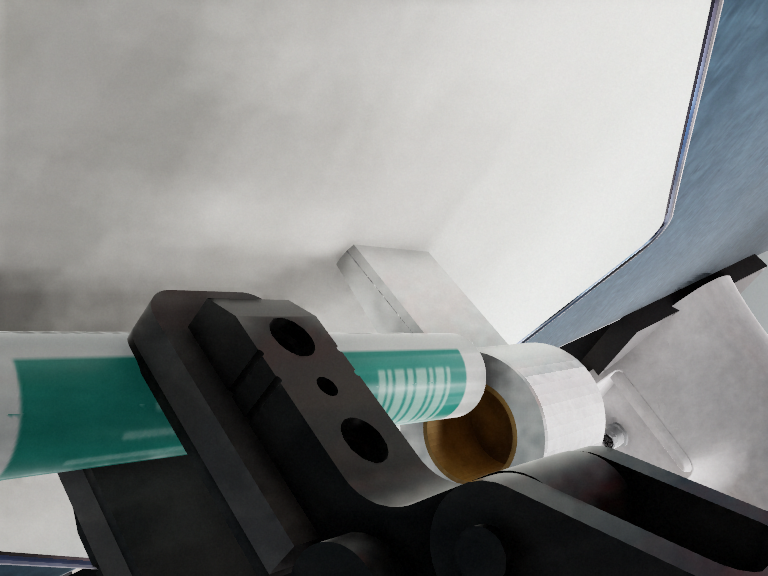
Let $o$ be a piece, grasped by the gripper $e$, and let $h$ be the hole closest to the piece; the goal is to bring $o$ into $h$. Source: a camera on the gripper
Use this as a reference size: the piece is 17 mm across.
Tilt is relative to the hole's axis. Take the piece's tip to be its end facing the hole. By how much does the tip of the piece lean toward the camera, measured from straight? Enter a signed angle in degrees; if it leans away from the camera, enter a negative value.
3°

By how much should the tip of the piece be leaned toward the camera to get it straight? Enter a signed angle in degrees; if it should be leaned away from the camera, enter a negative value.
-3°

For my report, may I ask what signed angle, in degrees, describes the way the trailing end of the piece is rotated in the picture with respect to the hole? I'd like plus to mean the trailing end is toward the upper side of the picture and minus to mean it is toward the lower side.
+3°

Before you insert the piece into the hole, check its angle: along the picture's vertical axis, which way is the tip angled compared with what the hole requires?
Down

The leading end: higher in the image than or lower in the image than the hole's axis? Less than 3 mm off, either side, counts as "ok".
higher

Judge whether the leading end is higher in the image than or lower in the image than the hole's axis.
higher
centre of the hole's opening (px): (468, 432)
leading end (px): (451, 375)
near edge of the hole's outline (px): (511, 424)
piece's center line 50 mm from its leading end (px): (272, 387)
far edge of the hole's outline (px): (428, 440)
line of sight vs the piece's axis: 33°
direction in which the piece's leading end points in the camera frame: [0.62, 0.05, 0.79]
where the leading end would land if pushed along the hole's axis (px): (459, 373)
